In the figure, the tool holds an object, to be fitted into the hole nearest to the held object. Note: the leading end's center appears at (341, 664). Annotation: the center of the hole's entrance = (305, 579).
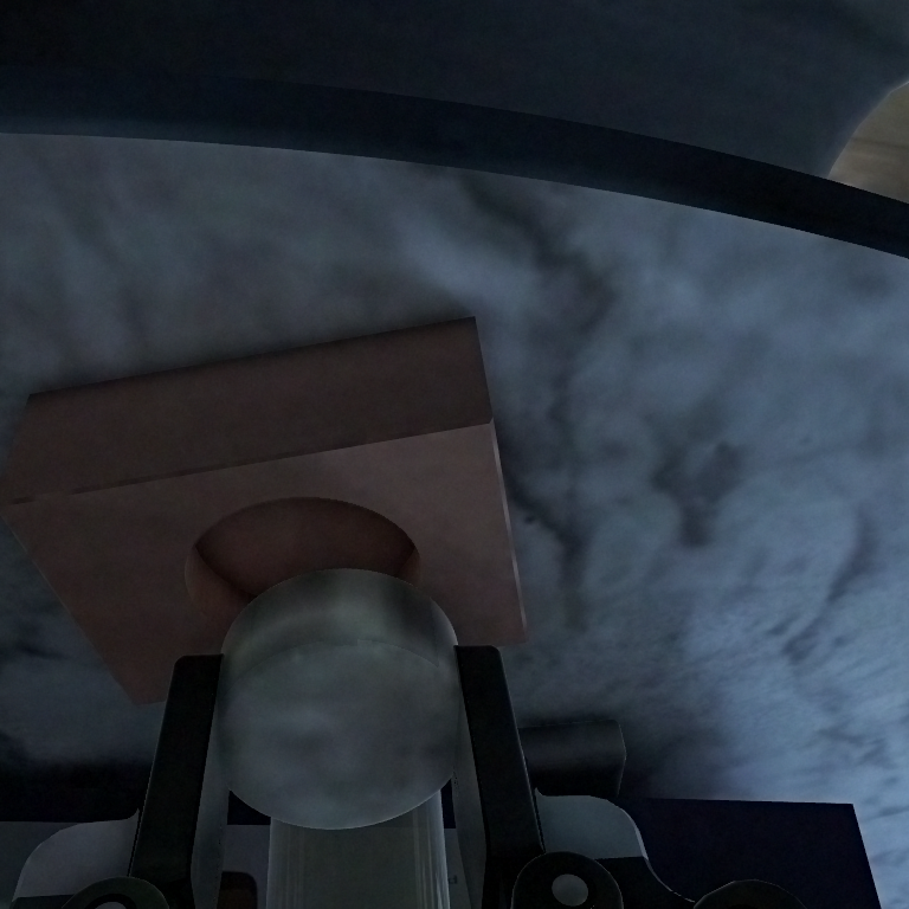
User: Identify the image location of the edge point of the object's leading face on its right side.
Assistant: (458, 661)
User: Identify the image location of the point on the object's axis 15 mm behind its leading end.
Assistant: (342, 735)
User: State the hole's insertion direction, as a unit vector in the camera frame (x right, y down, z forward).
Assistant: [-0.09, -0.68, 0.72]
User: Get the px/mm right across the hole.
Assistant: 6.4
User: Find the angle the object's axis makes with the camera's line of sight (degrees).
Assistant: 41°
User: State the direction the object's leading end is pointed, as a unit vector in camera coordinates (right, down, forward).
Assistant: [-0.12, -0.49, 0.87]
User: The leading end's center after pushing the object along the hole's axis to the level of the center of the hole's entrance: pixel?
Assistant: (340, 601)
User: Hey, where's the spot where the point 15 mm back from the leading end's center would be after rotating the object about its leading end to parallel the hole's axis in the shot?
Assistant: (341, 752)
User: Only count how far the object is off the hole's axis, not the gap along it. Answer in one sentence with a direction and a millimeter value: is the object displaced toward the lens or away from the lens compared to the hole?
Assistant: It is displaced 5.7 mm away from the lens.
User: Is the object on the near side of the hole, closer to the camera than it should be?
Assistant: No
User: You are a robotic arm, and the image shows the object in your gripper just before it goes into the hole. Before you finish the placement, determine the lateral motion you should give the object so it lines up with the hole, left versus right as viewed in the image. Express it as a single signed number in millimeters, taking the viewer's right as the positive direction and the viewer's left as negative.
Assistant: -5.7 mm
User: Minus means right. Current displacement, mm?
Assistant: -5.7 mm
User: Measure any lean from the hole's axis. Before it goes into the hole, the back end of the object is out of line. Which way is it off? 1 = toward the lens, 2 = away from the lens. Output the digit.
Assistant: 1
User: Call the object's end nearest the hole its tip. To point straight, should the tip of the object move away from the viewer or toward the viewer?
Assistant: toward
